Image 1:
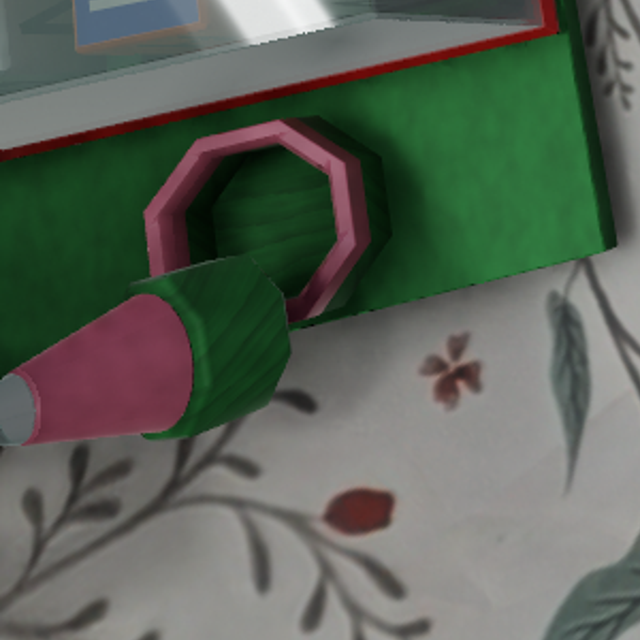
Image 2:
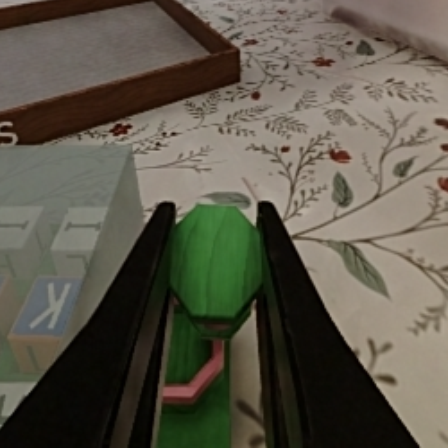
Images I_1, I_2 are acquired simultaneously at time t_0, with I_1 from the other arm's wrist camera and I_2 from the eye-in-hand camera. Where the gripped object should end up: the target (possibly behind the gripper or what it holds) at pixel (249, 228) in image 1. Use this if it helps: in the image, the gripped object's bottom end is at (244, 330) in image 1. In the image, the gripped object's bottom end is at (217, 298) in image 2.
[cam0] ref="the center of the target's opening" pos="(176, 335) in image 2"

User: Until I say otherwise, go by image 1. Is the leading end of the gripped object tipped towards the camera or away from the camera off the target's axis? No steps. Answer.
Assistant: towards
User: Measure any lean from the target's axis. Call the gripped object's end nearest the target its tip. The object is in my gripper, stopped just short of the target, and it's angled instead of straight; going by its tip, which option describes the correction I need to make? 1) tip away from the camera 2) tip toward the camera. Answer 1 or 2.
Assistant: 1
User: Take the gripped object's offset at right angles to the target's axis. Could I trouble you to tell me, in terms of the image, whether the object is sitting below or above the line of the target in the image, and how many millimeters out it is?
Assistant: Below, 14.7 mm
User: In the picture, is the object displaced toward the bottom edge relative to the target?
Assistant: Yes
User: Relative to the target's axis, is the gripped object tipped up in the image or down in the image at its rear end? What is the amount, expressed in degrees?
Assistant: 1° down
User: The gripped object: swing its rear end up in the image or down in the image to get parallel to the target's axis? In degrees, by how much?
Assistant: 1° up
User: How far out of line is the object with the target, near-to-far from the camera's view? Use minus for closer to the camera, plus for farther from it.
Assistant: -4.9 mm
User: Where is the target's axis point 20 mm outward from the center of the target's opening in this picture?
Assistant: (150, 250)
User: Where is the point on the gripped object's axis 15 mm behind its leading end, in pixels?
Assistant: (126, 370)
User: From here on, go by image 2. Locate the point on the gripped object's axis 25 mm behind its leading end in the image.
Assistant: (216, 285)
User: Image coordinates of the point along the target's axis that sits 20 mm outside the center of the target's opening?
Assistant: (171, 298)
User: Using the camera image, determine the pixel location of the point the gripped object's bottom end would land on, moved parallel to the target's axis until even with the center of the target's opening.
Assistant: (219, 318)
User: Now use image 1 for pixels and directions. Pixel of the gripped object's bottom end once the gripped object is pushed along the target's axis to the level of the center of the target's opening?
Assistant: (295, 312)
